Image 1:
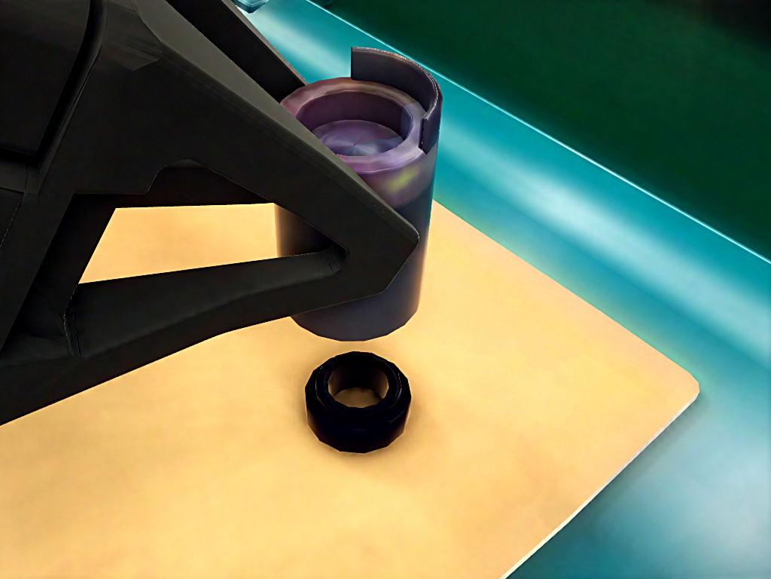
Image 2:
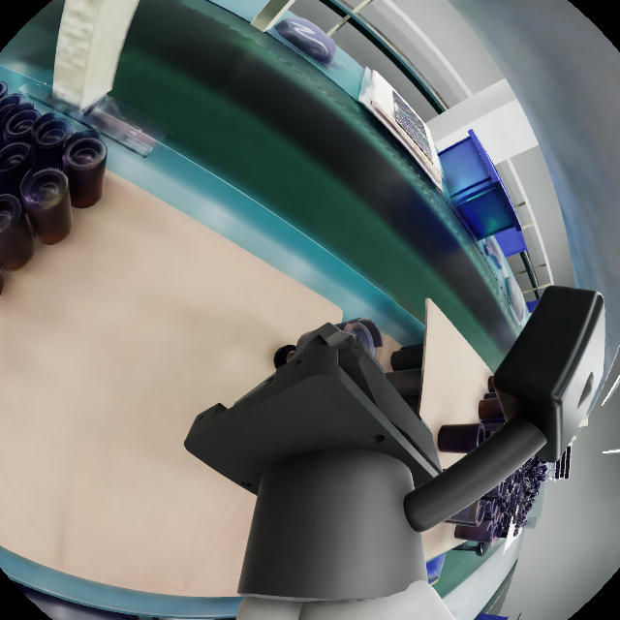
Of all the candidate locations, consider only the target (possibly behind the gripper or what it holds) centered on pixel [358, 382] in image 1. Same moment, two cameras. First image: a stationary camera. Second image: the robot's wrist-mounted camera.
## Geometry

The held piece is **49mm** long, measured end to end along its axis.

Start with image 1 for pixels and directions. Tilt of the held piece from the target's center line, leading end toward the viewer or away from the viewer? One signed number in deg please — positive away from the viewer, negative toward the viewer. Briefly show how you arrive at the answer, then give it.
If it were straight, the held piece would be seen about 46° from end-on
It's seen about 45° from end-on
Its tail end leans 46 - 45 = 1° toward the viewer, so its leading end points away from the viewer
Final answer: +1

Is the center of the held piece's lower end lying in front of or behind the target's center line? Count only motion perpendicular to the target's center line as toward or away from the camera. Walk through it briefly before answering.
Image 1: leading end at (350, 290), target at (358, 382)
Image 2: leading end at (312, 353), target at (294, 359)
Let g be the gap along the axis, d the offset away from image 1's camera, and s the offset to the right in image 1
s ≈ -1.9 mm
In image 1 it looks 19.5 mm out along the axis: 0.64 g + 0.77 d + 0.01 s = 19.5
In image 2 it looks 13.3 mm out along the axis: 0.59 g - 0.28 d + 0.76 s = 13.3
Solving: g = 26.5 mm, d = 3.3 mm
Final answer: Behind

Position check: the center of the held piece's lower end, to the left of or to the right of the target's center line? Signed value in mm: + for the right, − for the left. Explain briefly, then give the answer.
Leading end at (350, 290), target at (358, 382)
Gap along the axis ≈ 26.7 mm
Pushed straight on, it lands at (349, 371)
Its miss has a component of 8.3 px to the left
Scale that way ≈ 4.27 px/mm
Offset = 8.3 / 4.27 = 1.9 mm
Final answer: -1.9
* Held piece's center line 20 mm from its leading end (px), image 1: (352, 219)
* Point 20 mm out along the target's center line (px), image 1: (359, 323)
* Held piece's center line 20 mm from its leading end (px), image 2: (332, 349)
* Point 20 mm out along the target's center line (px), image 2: (310, 356)
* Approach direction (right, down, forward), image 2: [-0.62, 0.24, 0.74]
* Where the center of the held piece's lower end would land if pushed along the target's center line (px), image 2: (290, 357)

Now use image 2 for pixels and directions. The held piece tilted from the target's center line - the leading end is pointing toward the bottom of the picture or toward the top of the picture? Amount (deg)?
1° up
